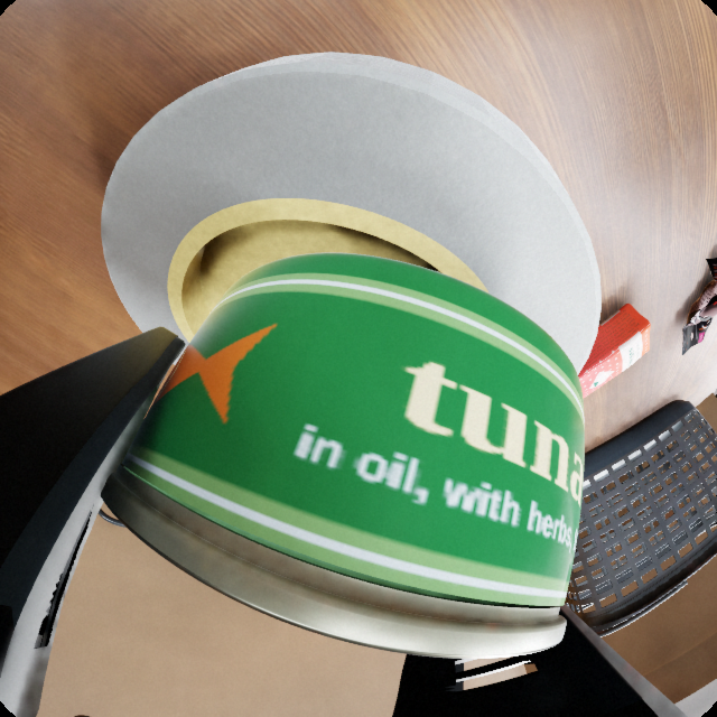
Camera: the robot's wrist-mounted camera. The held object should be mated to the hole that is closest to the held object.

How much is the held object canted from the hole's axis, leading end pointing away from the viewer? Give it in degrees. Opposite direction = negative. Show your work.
If it were straight, the held object would be seen about 62° from end-on
It's seen about 63° from end-on
Its rear end leans 63 - 62 = 1° away from the viewer, so its leading end points toward the viewer
So: -1

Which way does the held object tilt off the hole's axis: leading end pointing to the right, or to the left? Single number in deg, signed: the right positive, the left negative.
6

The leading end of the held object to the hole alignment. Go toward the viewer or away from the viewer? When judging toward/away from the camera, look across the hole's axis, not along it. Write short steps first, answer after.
Leading end at (384, 398), hole at (321, 352)
Gap along the axis ≈ 14.7 mm
Pushed straight in, it lands at (395, 339)
Its miss has a component of 30.6 px toward the viewer
Scale that way ≈ 2.46 px/mm
Offset = 30.6 / 2.46 = 12.4 mm
So: Away

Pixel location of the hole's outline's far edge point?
(315, 413)

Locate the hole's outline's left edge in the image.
(184, 317)

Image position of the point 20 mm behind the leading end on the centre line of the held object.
(353, 495)

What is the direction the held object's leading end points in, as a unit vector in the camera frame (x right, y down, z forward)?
[0.30, -0.79, 0.53]

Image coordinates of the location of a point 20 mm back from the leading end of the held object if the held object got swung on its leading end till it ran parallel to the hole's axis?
(365, 497)
